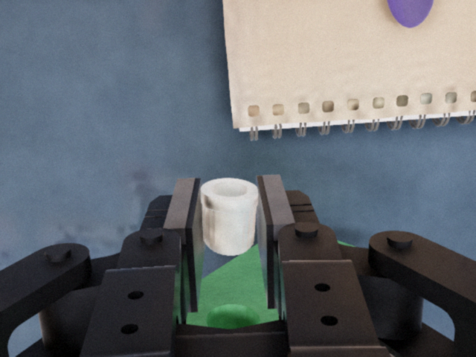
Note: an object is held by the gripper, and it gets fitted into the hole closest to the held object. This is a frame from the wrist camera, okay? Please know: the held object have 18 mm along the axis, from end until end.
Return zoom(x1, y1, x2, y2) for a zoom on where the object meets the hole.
zoom(130, 137, 350, 357)
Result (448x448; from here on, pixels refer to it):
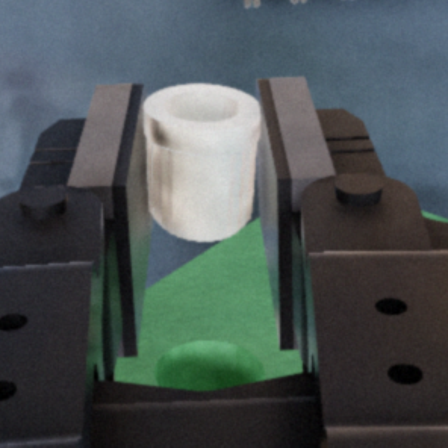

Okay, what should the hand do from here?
Shift the object 1.7 mm right and 2.4 mm towards the camera. Then slide it straight in.
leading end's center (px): (200, 221)
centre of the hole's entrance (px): (209, 372)
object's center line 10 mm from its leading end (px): (202, 157)
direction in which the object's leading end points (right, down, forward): [-0.03, 0.93, 0.38]
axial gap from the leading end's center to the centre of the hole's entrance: 23.8 mm
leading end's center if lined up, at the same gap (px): (212, 230)
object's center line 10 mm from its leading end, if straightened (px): (201, 157)
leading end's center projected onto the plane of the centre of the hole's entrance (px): (198, 362)
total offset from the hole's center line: 3.0 mm
